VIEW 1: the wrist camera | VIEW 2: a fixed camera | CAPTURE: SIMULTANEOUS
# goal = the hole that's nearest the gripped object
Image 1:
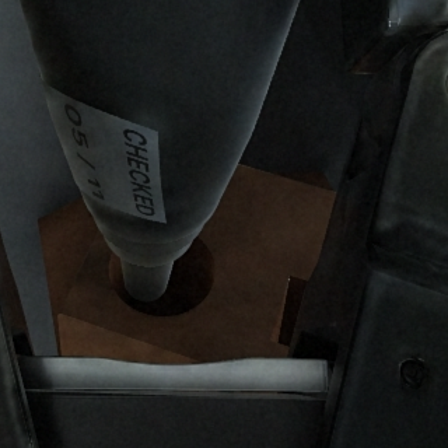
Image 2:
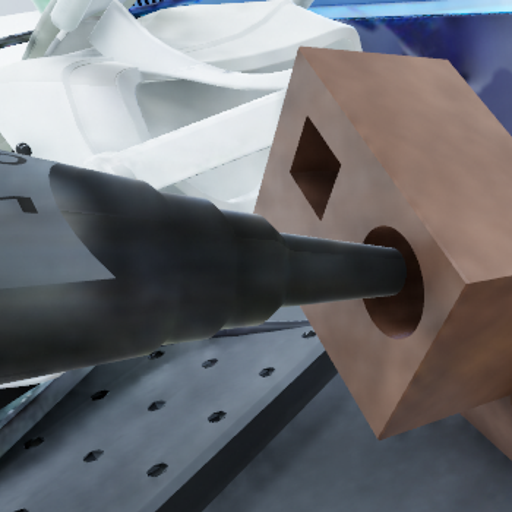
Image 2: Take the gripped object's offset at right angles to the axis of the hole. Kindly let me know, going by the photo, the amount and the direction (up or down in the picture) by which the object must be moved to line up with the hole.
Down, 2.4 mm
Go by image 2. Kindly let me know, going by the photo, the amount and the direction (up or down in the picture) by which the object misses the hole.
Up, 2.4 mm
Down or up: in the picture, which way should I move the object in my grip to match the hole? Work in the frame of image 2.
down
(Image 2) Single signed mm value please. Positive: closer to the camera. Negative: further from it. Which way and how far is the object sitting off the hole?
6.0
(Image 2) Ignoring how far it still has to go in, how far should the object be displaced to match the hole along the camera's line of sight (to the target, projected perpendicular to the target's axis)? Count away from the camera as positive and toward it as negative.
+6.0 mm
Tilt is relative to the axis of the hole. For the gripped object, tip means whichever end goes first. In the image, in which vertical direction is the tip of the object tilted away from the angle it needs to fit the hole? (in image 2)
Down
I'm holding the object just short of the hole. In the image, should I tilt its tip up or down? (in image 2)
Up
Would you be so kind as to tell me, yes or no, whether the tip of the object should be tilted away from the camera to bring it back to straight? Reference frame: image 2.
No
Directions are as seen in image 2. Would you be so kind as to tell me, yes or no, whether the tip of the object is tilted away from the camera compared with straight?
Yes
